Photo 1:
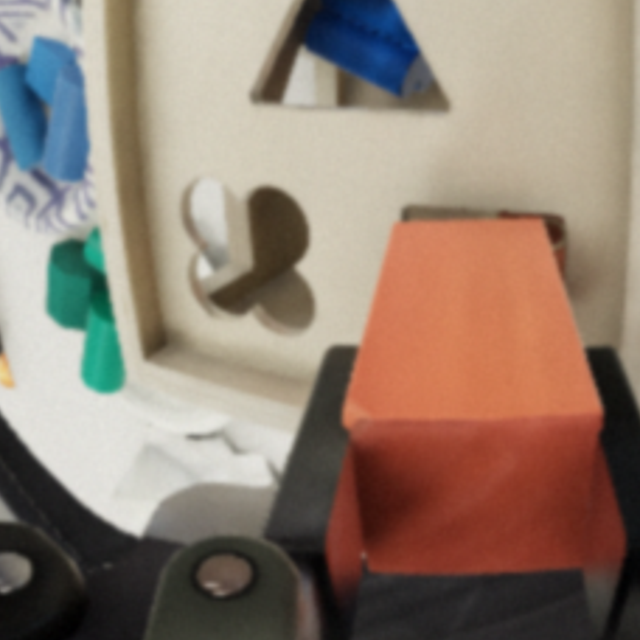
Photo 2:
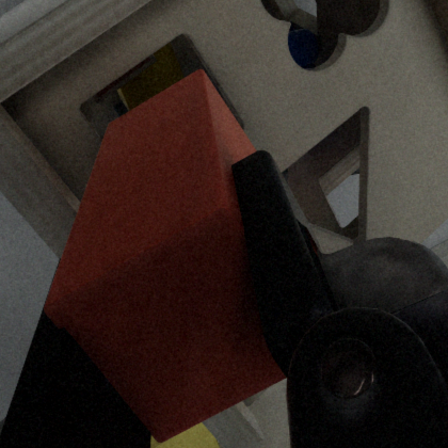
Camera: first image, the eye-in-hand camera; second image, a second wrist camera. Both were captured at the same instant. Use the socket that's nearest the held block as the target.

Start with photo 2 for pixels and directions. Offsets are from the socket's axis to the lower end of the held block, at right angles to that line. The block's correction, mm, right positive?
-2.4 mm
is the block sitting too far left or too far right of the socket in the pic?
too far right
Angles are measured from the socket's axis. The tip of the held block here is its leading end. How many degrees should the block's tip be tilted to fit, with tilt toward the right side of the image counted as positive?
-16.8°
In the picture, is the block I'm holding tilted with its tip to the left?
No
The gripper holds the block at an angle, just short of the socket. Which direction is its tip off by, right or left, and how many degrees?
Right, 16.8 degrees
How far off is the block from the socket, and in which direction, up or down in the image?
3.3 mm down
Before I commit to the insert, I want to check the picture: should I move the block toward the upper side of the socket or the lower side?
Move it toward the upper side in the picture.
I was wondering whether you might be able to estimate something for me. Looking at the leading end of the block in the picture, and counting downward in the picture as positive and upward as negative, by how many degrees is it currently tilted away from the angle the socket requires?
-5.9°
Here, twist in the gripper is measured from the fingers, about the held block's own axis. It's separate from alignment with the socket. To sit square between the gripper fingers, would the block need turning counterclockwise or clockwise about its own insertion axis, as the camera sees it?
Clockwise
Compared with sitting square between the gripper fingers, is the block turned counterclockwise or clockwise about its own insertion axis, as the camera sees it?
Counterclockwise
